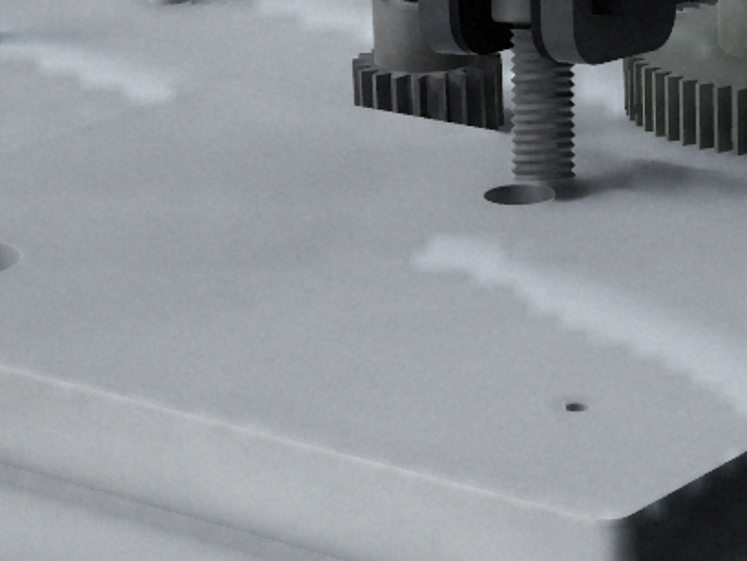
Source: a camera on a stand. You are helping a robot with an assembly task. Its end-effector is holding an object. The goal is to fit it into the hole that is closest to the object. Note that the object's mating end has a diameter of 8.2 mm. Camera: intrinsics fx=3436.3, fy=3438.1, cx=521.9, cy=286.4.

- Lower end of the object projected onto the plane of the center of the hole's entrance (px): (543,193)
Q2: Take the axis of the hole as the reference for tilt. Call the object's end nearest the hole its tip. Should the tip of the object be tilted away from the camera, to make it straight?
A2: Yes
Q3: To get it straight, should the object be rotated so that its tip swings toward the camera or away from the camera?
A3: Away from the camera
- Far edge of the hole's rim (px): (519,183)
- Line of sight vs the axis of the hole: 73°
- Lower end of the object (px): (543,178)
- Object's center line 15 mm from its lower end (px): (542,61)
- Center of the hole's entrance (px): (519,193)
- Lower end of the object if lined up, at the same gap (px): (519,179)
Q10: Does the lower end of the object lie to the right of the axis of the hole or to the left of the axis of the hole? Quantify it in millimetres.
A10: Right, 3 mm
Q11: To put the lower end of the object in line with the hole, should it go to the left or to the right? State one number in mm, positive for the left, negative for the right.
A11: 3
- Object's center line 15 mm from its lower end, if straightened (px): (539,65)
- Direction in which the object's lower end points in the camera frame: [0.01, 1.00, 0.10]
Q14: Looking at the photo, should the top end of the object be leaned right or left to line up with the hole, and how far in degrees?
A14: Left, 2°
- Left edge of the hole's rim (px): (484,195)
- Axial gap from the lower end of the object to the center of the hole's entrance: 2 mm
